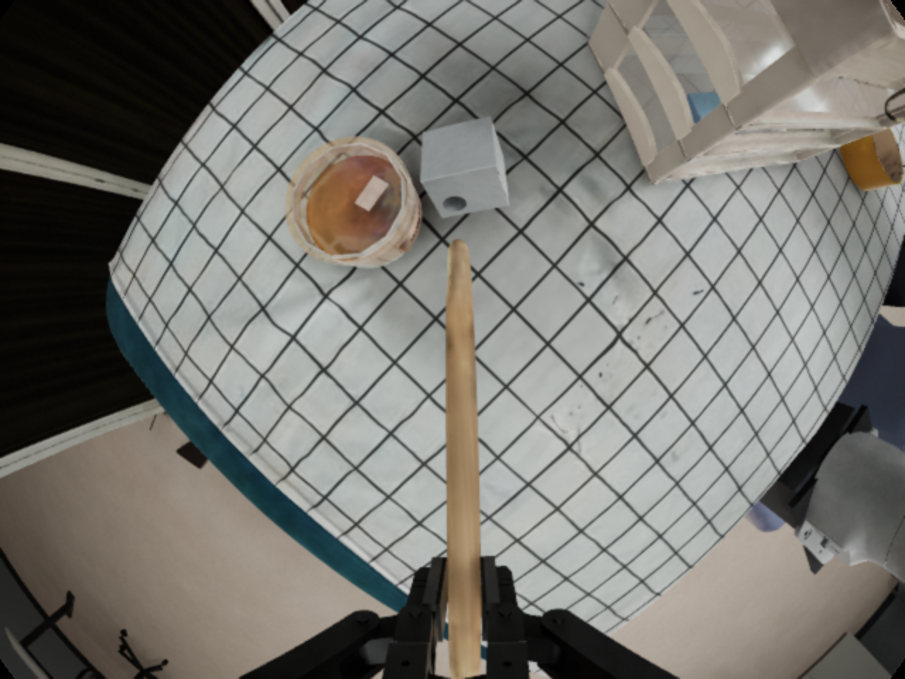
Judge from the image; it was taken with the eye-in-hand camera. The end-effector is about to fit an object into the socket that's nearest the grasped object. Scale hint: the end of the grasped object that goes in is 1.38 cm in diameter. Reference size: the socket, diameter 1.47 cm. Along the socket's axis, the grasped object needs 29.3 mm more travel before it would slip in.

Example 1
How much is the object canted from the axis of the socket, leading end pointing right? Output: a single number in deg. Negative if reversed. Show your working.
Leading end at [458, 242]
50 mm back along its center line: [459, 321]
If it were straight, that would be at [459, 322]
The difference has a component of 0.2 px right
At about 1.92 px/mm, that's 0.2 / 1.92 = 0.1 mm
Its tail end leans asin(0.1 / 50) = 0° that way
Answer: 0

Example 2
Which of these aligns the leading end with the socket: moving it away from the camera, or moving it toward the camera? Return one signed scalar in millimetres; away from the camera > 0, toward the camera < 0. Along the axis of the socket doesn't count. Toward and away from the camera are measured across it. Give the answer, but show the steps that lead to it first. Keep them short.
Leading end at [458, 242], socket at [454, 203]
Gap along the axis ≈ 29.3 mm
Pushed straight in, it lands at [457, 203]
Its miss has a component of 0.8 px toward the camera
Scale that way ≈ 1.0 px/mm
Offset = 0.8 / 1.0 = 0.8 mm
Answer: 0.8

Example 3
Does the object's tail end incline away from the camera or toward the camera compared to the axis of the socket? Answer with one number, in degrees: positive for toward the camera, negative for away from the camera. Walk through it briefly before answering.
Leading end at [458, 242]
50 mm back along its center line: [459, 321]
If it were straight, that would be at [459, 322]
The difference has a component of 1.2 px toward the camera
At about 0.7 px/mm, that's 1.2 / 0.7 = 1.7 mm
Its tail end leans asin(1.7 / 50) = 2° that way, so its leading end points away from the camera
Answer: 2
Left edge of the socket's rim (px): [442, 204]
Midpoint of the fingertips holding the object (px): [463, 580]
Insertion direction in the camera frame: [-0.01, -0.95, 0.32]
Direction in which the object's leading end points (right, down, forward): [-0.01, -0.94, 0.35]
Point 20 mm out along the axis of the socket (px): [455, 229]
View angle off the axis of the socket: 51°
